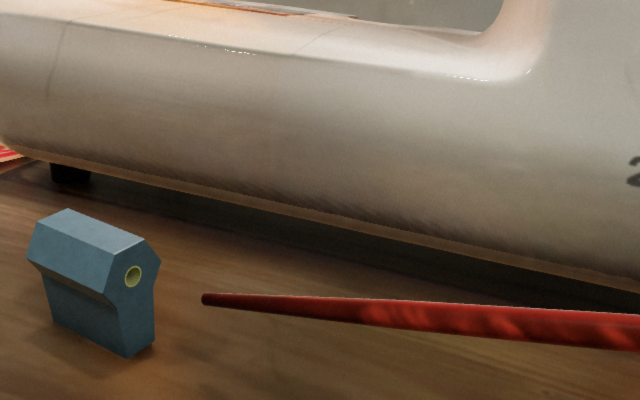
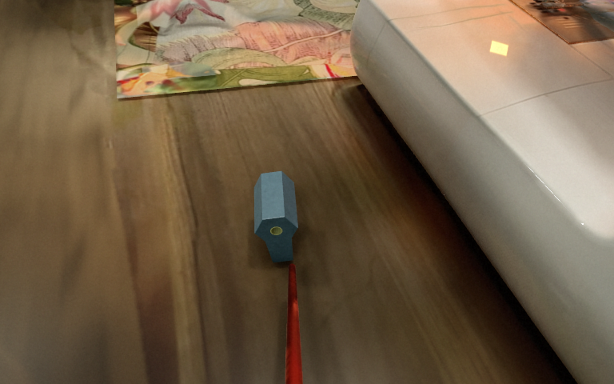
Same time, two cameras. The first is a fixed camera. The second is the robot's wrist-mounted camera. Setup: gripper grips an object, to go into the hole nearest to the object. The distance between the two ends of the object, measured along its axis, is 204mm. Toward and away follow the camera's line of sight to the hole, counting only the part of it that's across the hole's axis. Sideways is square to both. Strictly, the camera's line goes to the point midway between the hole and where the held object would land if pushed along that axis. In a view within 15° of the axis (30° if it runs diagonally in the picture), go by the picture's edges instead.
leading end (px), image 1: (203, 298)
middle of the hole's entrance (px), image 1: (133, 276)
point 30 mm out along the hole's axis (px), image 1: (214, 312)
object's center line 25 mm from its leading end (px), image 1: (271, 304)
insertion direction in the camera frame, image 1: [-0.82, -0.25, 0.51]
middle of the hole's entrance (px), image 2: (276, 230)
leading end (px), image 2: (292, 265)
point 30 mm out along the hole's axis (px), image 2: (278, 280)
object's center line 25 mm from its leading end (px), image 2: (292, 299)
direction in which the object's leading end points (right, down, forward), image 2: [-0.03, -0.46, 0.89]
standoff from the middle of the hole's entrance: 20 mm
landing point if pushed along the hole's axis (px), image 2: (289, 233)
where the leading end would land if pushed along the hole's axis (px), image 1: (150, 276)

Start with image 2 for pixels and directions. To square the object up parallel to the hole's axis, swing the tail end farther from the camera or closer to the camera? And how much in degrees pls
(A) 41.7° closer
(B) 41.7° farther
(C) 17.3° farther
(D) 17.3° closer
C

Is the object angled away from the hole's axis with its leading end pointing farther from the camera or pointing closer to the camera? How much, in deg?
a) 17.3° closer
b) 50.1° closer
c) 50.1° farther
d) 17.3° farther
d

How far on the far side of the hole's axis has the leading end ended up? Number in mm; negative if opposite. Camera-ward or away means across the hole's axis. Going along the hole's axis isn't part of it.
2

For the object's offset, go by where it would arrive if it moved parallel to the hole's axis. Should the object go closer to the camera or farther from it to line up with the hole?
Closer

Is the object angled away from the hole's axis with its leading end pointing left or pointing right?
right

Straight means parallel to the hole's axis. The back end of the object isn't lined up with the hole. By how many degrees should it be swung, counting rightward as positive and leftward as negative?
+2.7°
